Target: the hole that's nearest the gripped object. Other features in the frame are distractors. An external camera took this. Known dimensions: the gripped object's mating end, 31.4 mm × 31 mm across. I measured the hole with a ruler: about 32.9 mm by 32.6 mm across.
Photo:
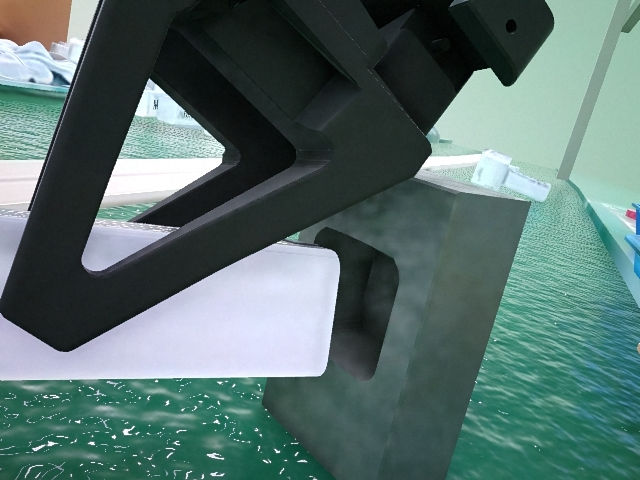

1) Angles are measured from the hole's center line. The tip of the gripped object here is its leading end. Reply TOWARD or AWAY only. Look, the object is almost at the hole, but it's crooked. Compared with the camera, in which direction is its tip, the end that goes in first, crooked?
TOWARD
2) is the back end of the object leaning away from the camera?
yes
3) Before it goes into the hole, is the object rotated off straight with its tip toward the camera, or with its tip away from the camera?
It's rotated with its tip toward the camera.
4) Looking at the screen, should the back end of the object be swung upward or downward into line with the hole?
downward
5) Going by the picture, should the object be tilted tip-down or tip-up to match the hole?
tip-up
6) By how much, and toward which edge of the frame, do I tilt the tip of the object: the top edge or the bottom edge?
5° toward the top edge
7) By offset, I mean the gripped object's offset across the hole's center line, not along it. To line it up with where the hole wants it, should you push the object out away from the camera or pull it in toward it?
Pull in
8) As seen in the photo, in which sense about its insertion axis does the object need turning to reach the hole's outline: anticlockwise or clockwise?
clockwise
